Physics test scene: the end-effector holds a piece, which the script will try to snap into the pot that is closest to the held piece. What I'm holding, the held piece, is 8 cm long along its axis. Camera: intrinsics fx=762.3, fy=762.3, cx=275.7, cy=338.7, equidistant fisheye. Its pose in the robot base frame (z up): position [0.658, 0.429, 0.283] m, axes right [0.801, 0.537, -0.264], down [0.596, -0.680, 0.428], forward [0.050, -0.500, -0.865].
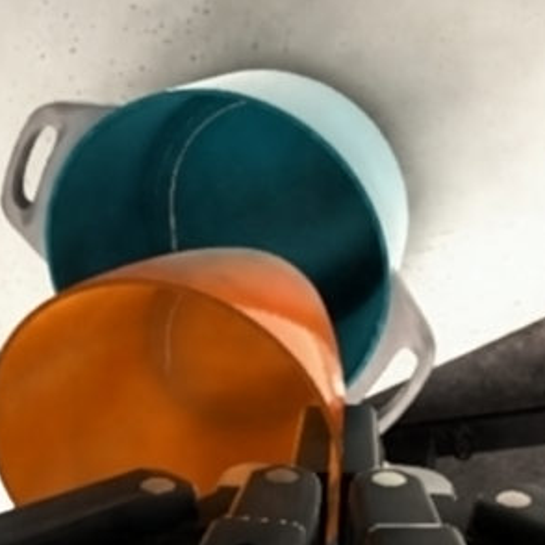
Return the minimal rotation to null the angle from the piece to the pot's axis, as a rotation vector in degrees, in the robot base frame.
[6, 0, 0]

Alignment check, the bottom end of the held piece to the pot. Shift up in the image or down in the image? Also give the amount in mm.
11.5 mm up

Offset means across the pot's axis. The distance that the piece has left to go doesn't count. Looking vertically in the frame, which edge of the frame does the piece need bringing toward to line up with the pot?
The top edge
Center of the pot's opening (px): [204, 273]
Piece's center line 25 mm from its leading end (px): [223, 361]
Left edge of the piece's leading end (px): [166, 321]
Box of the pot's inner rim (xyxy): [51, 94, 384, 427]

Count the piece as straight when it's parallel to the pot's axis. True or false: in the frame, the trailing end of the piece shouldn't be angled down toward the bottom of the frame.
False

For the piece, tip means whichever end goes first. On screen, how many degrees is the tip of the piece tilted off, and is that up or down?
5°, down
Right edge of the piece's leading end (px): [329, 337]
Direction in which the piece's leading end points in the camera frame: [0.21, -0.35, 0.91]

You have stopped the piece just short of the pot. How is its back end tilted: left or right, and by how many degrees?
Right, 3°

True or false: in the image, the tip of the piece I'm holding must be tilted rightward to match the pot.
True

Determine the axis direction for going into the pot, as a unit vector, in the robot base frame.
[0.00, 0.00, -1.00]
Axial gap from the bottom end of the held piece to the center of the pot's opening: 11.0 mm

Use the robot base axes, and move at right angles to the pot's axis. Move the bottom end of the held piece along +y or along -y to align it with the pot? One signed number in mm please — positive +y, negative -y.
+0.4
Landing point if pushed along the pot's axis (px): [256, 313]

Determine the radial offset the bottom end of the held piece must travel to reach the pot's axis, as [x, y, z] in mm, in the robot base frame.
[-20.1, 0.4, 0.0]
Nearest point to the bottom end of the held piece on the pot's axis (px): [191, 286]
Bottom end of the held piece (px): [246, 328]
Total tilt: 6 deg
